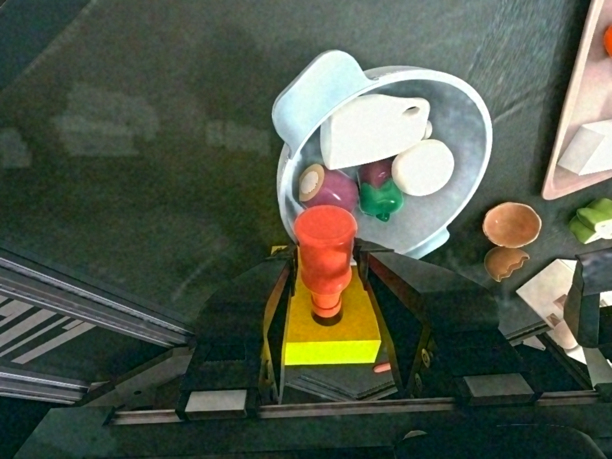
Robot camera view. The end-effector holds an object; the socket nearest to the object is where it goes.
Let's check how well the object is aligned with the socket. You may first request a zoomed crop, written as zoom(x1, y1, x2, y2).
zoom(260, 230, 400, 370)
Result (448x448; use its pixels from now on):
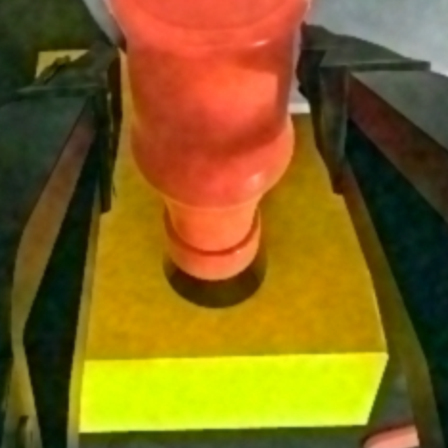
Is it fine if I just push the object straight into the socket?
Not yet. Move the object 2 mm to the near side. Then guide it straight in.
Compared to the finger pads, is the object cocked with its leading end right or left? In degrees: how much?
1° right
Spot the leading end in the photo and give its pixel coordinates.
x=211, y=239
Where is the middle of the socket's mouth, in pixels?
x=214, y=258
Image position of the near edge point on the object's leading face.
x=211, y=282
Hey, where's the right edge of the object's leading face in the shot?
x=258, y=240
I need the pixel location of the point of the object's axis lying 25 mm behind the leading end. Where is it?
x=210, y=169
